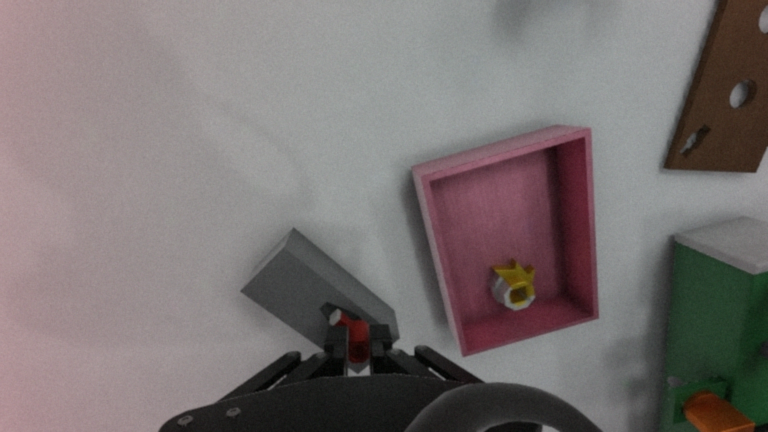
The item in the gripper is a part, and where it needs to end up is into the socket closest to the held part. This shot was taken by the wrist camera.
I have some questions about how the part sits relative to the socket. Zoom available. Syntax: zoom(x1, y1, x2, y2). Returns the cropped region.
zoom(290, 260, 410, 380)
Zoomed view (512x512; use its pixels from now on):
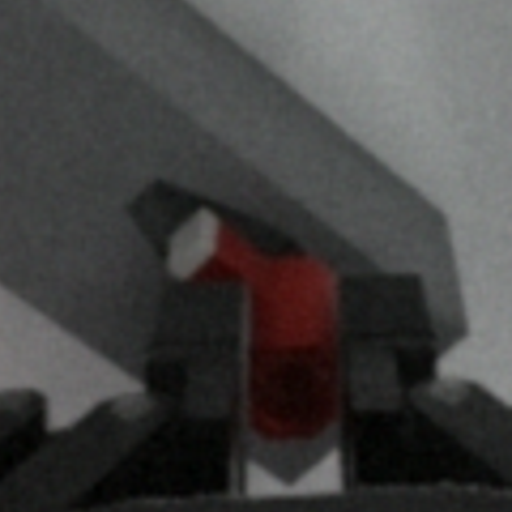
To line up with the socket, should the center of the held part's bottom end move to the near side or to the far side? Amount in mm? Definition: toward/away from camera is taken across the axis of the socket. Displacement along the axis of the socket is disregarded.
0.4 mm to the near side
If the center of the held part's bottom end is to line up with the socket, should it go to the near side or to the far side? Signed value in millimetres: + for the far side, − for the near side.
-0.4
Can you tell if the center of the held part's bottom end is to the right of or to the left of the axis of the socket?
right
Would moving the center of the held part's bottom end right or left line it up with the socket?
left
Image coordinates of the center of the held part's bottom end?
(259, 278)
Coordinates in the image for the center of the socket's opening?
(216, 250)
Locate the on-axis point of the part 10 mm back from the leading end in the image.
(257, 338)
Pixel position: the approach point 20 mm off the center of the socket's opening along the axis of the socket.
(209, 377)
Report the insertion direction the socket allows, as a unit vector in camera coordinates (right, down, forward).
[-0.09, -0.33, 0.94]
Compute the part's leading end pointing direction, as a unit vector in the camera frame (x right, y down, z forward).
[-0.08, -0.29, 0.95]
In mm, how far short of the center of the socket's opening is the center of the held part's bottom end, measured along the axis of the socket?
4.4 mm
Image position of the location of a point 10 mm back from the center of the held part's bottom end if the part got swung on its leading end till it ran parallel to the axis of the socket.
(258, 341)
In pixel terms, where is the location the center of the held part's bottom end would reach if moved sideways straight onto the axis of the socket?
(215, 276)
